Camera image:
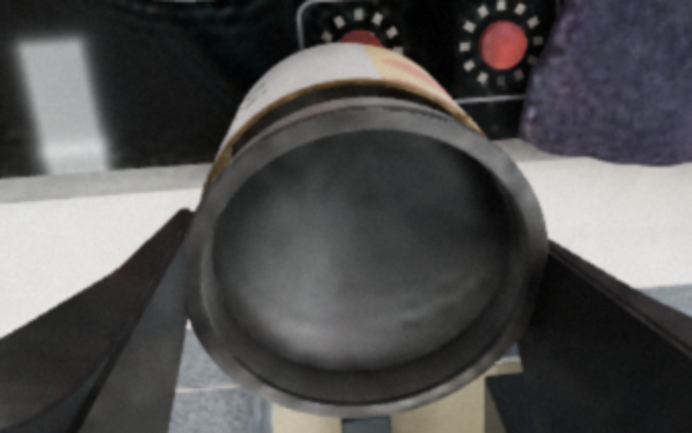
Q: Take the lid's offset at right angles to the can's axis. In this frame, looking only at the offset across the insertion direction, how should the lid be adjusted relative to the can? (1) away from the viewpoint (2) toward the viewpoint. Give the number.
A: 1
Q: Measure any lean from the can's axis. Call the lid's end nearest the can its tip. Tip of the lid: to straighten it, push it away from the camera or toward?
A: Away
